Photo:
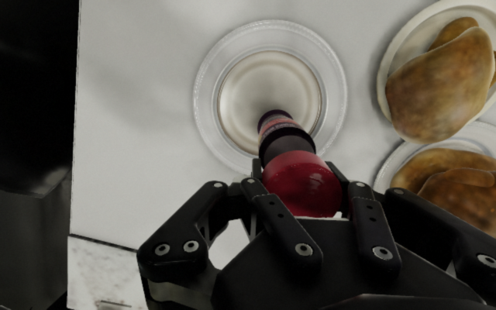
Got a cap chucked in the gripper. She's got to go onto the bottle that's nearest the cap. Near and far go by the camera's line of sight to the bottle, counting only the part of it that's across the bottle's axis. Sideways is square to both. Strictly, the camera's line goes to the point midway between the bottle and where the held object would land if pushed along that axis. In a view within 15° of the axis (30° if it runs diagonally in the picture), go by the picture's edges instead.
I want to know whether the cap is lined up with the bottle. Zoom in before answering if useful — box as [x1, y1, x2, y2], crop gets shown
[220, 120, 360, 260]
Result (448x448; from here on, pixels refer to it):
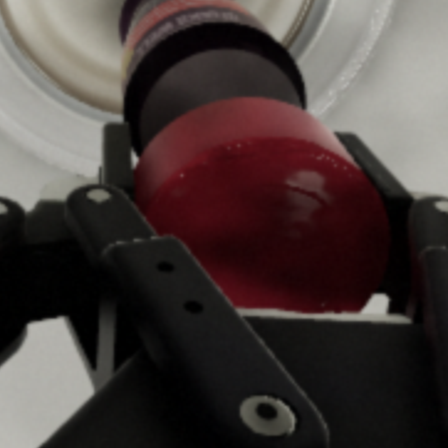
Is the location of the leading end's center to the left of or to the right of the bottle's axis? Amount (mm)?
2.5 mm left
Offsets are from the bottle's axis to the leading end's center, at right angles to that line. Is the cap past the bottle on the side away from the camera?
Yes
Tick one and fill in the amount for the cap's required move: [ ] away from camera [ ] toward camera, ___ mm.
Toward camera, 4.4 mm
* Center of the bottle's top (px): (220, 127)
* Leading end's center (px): (239, 202)
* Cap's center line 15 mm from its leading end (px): (253, 239)
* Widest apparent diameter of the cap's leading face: 228 px
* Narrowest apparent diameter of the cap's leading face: 197 px
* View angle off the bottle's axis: 25°
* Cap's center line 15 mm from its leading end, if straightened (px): (253, 240)
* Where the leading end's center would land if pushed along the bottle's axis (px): (217, 145)
